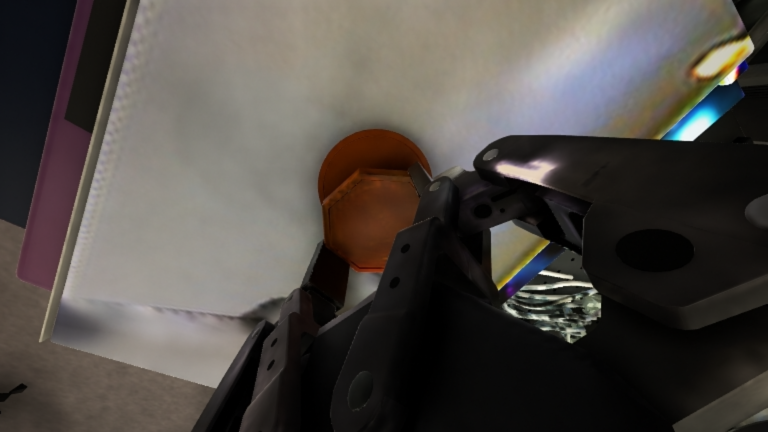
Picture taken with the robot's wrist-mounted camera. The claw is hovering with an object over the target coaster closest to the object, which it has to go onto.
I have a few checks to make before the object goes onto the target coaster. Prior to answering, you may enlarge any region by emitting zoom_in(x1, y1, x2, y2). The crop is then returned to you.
zoom_in(220, 0, 530, 310)
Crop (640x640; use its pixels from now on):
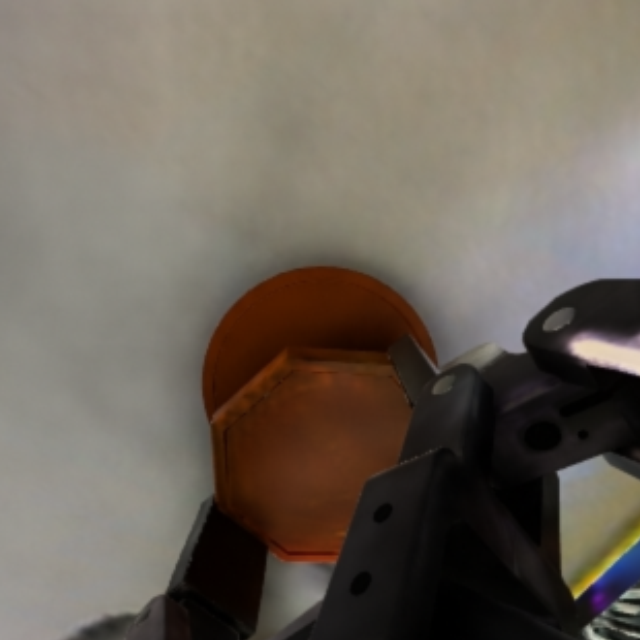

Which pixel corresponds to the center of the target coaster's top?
(322,393)

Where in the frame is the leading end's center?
(332,460)

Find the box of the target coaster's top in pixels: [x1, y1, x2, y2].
[201, 266, 438, 497]

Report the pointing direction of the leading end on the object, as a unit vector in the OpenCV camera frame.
[-0.08, -0.50, 0.86]

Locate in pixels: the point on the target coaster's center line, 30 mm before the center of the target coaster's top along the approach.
(327,432)

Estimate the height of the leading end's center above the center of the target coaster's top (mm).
8

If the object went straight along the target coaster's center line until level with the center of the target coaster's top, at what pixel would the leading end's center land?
(330,448)

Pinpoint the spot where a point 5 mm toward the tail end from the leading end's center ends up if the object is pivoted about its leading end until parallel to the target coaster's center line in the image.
(333,468)

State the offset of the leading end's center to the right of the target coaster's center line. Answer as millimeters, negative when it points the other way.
0

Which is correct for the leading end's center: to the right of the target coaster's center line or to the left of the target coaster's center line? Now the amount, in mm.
0 mm

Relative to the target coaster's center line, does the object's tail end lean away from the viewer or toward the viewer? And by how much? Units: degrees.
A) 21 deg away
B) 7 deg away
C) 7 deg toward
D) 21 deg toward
B

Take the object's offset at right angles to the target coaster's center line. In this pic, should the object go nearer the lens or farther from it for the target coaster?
Nearer

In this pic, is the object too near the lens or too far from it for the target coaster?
Too far
